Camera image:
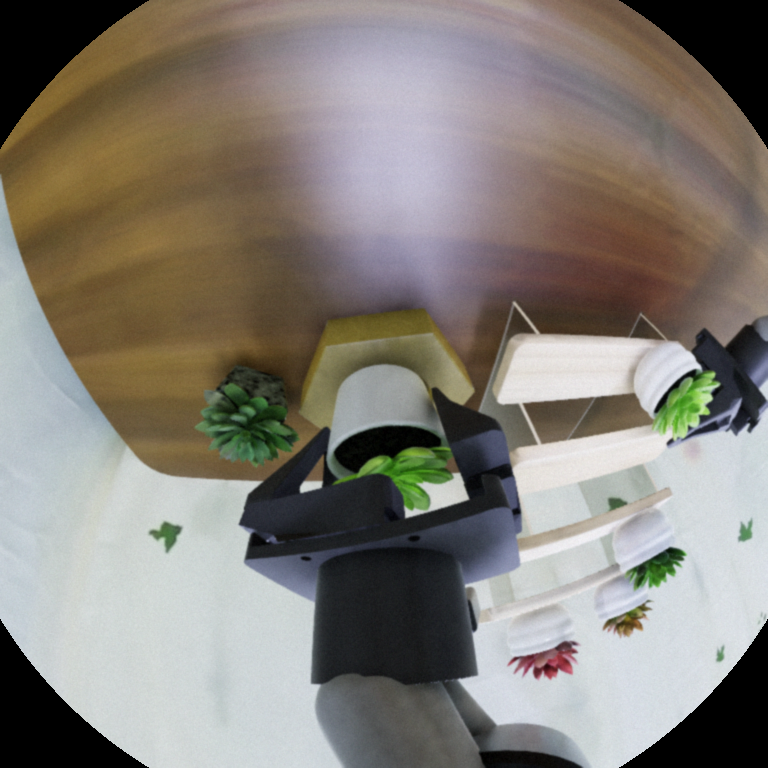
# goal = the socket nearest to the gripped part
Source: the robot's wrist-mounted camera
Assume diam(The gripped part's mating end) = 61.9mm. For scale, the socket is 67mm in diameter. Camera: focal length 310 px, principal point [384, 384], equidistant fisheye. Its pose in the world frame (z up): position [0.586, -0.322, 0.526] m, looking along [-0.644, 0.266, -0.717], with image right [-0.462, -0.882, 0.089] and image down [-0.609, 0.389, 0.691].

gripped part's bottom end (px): [381, 396]
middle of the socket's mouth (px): [387, 403]
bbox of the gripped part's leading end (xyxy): [337, 362, 424, 424]
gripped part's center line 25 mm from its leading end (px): [385, 426]
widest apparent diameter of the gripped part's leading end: 88 px
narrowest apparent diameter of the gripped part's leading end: 61 px
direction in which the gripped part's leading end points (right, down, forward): [-0.09, -0.69, 0.72]
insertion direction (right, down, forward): [-0.09, -0.69, 0.72]
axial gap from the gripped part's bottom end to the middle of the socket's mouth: 11 mm
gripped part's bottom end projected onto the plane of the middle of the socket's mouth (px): [380, 385]
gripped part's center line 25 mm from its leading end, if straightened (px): [385, 426]
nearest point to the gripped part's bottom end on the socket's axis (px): [388, 414]
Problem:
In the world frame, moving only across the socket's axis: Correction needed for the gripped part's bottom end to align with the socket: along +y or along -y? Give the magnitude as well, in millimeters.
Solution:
4 mm +y
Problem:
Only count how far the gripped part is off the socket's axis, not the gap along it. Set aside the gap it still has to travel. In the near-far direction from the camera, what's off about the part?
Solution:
It's too near the camera.
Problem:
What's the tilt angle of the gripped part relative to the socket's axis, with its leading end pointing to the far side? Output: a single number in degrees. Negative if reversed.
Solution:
0
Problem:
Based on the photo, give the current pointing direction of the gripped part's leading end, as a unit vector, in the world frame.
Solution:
[-0.01, 0.00, -1.00]
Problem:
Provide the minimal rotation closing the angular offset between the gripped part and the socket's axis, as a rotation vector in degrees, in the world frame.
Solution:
[0, 0, 0]
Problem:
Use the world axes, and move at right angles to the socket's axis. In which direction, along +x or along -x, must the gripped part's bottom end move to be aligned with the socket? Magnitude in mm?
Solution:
19 mm -x
